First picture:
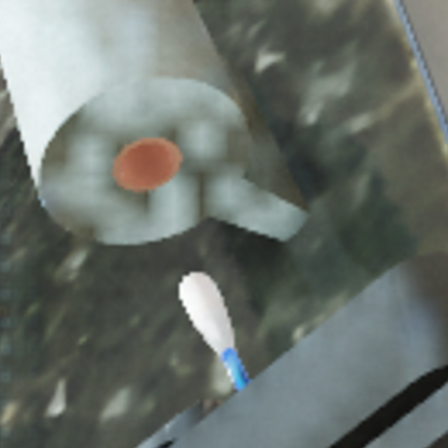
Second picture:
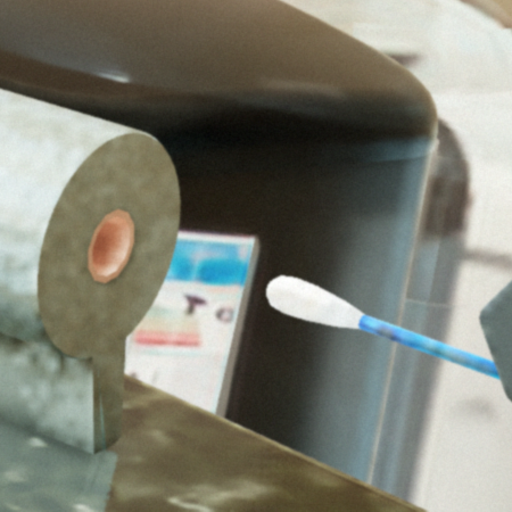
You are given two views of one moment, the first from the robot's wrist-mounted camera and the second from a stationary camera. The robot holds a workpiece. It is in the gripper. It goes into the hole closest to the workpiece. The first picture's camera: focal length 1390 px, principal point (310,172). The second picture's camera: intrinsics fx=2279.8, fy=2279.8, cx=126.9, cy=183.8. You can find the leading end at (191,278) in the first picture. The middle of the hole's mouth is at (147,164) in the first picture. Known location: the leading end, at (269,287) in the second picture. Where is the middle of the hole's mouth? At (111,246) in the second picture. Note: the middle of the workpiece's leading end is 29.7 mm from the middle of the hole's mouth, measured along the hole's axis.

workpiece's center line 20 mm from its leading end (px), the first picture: (236,370)
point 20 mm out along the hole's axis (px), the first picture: (176,243)
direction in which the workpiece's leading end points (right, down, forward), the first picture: [-0.39, -0.63, 0.67]
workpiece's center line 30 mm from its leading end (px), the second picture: (441,350)
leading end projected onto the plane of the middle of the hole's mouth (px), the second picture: (116,236)
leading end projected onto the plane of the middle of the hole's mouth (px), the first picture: (146,157)

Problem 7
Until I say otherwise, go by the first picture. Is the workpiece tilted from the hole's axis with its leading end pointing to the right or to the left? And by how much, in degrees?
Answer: left, 4.1°

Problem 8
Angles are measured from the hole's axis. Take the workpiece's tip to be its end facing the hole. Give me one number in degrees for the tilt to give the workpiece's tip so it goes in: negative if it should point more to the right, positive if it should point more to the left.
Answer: -4.1°

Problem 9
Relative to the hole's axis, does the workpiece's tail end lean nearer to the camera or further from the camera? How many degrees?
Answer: further, 0.8°

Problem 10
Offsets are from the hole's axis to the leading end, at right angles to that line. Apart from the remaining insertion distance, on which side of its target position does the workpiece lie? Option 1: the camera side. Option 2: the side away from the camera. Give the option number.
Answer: 1

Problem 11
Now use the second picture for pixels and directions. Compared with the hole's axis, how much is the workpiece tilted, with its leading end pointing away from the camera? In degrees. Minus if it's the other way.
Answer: -4.0
